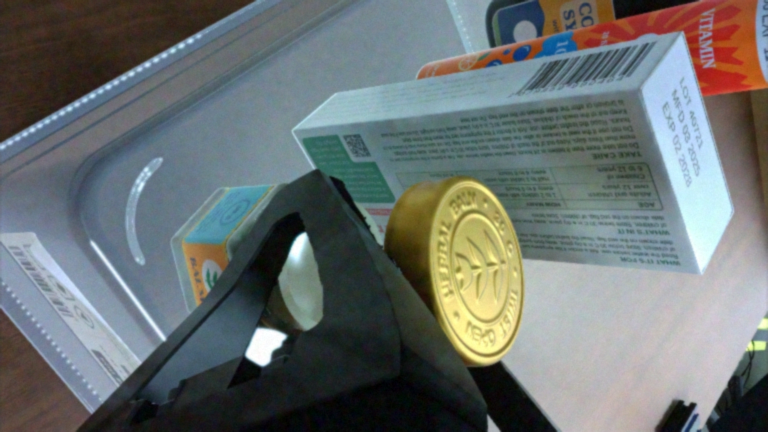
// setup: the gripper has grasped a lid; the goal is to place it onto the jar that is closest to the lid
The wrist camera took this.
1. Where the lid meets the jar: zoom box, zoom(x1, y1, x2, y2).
zoom(190, 32, 590, 432)
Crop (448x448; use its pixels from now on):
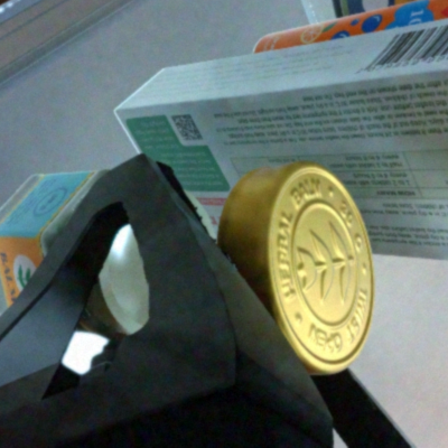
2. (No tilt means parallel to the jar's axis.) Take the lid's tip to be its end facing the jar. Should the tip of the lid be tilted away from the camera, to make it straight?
Yes
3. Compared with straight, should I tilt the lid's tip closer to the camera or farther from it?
Farther from the camera.
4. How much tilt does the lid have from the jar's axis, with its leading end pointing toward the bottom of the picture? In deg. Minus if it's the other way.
10
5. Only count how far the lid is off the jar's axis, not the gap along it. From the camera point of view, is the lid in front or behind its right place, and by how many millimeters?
In front, 1 mm
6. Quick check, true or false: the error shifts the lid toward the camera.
True
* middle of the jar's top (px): (162, 261)
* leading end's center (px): (280, 270)
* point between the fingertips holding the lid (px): (211, 234)
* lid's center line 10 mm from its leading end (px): (325, 264)
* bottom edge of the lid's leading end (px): (288, 378)
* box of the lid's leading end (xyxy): [214, 167, 333, 378]
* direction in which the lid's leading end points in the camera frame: [-0.78, 0.16, 0.60]
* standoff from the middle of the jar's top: 36 mm
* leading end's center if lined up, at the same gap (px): (283, 270)
